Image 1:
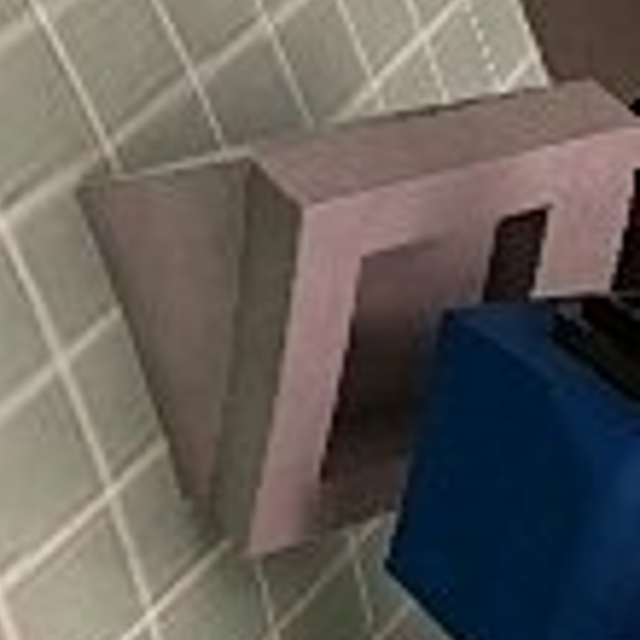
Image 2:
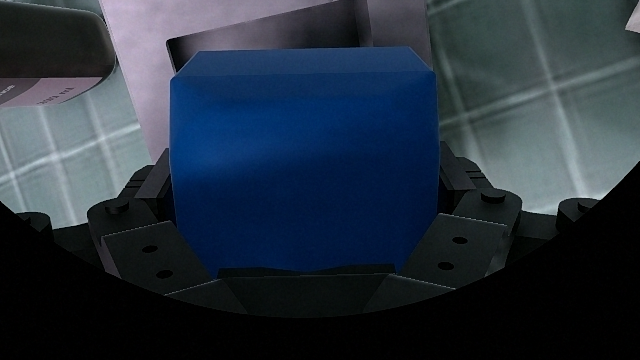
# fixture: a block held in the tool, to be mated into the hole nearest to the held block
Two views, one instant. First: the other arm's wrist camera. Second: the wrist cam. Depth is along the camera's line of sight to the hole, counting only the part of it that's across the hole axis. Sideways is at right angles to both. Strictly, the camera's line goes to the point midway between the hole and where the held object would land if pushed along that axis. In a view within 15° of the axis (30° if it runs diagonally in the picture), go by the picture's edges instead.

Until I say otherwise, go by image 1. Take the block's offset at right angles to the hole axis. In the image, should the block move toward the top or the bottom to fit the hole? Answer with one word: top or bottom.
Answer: top

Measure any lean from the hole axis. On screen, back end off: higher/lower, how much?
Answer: Higher, 11°

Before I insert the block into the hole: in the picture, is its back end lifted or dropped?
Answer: Lifted

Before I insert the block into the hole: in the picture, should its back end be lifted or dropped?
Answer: Dropped

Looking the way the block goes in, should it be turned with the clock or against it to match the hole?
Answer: Against it

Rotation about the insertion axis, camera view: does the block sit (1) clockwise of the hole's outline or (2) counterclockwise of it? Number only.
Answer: 1

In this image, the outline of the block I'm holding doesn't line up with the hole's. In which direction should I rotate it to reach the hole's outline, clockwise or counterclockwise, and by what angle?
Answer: Counterclockwise, 10°.

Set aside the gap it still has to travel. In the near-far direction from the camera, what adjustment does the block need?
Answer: Move it farther from the camera.

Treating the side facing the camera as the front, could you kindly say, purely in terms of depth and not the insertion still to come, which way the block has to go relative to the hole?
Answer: Toward the back

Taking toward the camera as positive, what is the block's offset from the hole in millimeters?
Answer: 3 mm

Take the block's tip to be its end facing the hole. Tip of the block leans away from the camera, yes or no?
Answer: Yes
